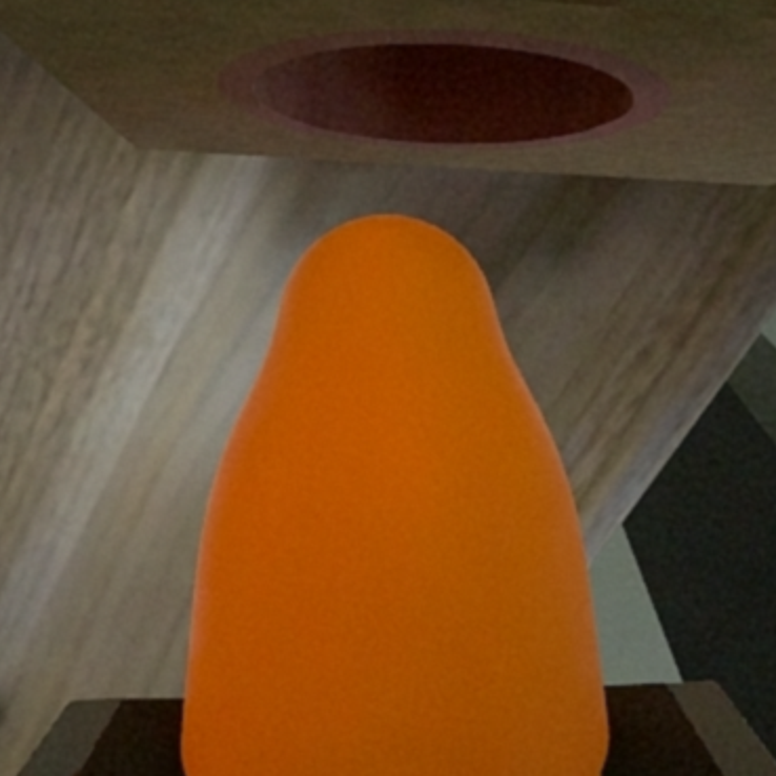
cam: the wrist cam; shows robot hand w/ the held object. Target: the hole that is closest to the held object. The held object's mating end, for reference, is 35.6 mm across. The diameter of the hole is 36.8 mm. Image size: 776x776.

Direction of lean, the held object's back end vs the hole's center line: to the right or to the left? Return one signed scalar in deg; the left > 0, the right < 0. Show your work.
Leading end at [384, 216]
30 mm back along its center line: [391, 532]
If it were straight, that would be at [370, 527]
The difference has a component of 21.3 px to the right
At about 10.56 px/mm, that's 21.3 / 10.56 = 2.0 mm
Its back end leans asin(2.0 / 30) = 4° that way, so its leading end points to the left
Answer: -4
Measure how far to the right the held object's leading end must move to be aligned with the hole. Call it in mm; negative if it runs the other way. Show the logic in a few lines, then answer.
Leading end at [384, 216], hole at [441, 104]
Gap along the axis ≈ 11.2 mm
Pushed straight in, it lands at [389, 106]
Its miss has a component of 52.0 px to the left
Scale that way ≈ 10.03 px/mm
Offset = 52.0 / 10.03 = 5.2 mm
Answer: 5.2
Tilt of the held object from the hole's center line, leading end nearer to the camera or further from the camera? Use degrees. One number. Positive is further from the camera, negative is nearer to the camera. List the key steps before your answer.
If it were straight, the held object would be seen about 83° from end-on
It's seen about 79° from end-on
Its back end leans 83 - 79 = 4° nearer to the camera, so its leading end points further from the camera
Answer: 4
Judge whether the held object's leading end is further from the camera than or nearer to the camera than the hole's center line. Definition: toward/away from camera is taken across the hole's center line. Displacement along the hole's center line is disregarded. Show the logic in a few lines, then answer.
Leading end at [384, 216], hole at [441, 104]
Gap along the axis ≈ 11.2 mm
Pushed straight in, it lands at [389, 106]
Its miss has a component of 3.5 px further from the camera
Scale that way ≈ 2.54 px/mm
Offset = 3.5 / 2.54 = 1.4 mm
Answer: further
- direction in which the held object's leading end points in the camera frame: [-0.03, -0.99, 0.16]
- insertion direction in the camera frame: [0.04, -0.99, 0.09]
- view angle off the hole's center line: 75°
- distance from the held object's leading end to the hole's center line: 5.4 mm
